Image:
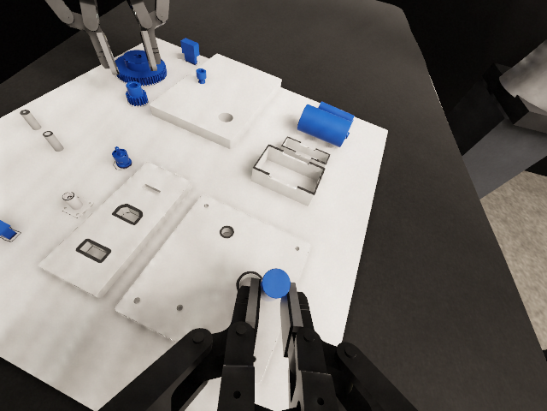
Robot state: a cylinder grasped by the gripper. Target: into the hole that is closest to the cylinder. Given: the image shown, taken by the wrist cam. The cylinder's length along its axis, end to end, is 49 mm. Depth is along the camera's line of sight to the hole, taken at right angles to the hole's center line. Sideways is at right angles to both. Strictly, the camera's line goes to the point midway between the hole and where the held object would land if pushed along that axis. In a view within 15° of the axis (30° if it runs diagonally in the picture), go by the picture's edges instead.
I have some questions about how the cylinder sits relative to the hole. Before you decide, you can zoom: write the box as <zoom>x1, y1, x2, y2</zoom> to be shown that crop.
<zoom>230, 240, 330, 340</zoom>
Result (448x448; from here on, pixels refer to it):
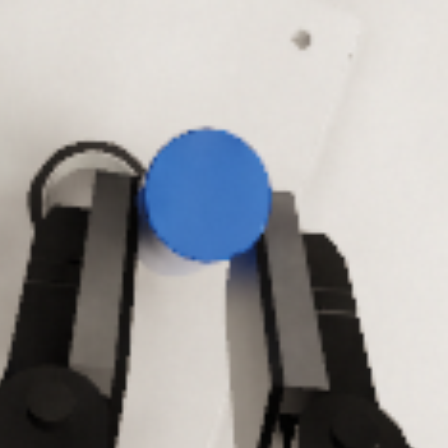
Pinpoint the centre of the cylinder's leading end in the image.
(174, 224)
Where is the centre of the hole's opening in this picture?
(93, 201)
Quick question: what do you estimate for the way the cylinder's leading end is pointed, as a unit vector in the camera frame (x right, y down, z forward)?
[-0.10, 0.40, 0.91]
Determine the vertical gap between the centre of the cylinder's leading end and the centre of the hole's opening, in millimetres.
9.8 mm
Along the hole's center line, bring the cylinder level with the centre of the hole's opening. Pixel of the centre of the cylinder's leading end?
(166, 239)
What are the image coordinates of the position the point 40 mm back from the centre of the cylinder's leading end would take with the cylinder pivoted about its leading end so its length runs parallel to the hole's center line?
(217, 148)
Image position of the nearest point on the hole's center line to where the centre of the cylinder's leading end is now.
(98, 185)
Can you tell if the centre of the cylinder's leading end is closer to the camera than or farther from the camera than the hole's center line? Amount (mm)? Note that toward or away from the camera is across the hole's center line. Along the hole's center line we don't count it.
Closer, 0.8 mm
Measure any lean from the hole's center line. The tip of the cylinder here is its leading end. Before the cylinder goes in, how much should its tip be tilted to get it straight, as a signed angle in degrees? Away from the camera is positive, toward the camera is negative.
-10°
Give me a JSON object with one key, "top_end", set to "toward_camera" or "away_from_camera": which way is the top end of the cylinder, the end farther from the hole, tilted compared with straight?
{"top_end": "toward_camera"}
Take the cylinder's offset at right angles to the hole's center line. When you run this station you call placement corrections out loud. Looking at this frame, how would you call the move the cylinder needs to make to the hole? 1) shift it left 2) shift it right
1
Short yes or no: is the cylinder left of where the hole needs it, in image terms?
No
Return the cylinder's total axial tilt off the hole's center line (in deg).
10°
